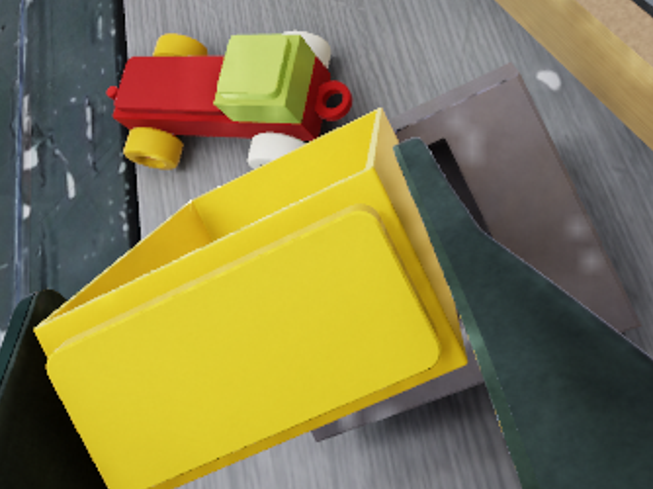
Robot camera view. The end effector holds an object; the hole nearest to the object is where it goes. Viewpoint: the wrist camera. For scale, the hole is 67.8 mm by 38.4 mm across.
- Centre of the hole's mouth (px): (370, 239)
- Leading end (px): (308, 208)
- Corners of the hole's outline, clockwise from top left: (246, 227), (444, 137), (501, 251), (302, 331)
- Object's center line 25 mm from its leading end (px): (298, 230)
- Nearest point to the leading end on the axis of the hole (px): (366, 254)
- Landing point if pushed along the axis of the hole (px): (315, 195)
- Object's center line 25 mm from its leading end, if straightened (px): (292, 239)

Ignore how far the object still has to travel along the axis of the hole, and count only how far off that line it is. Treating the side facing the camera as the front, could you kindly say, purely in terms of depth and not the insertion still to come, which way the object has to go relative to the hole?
Toward the back

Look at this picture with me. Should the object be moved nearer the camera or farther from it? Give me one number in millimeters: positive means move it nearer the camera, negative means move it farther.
-6.9 mm

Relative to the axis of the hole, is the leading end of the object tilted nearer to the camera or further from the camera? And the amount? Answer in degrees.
6.6° further

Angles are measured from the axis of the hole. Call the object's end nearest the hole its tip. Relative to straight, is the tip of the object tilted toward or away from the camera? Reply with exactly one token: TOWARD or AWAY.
AWAY

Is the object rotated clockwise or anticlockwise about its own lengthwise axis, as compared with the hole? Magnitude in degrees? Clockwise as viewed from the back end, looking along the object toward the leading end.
0.2° anticlockwise
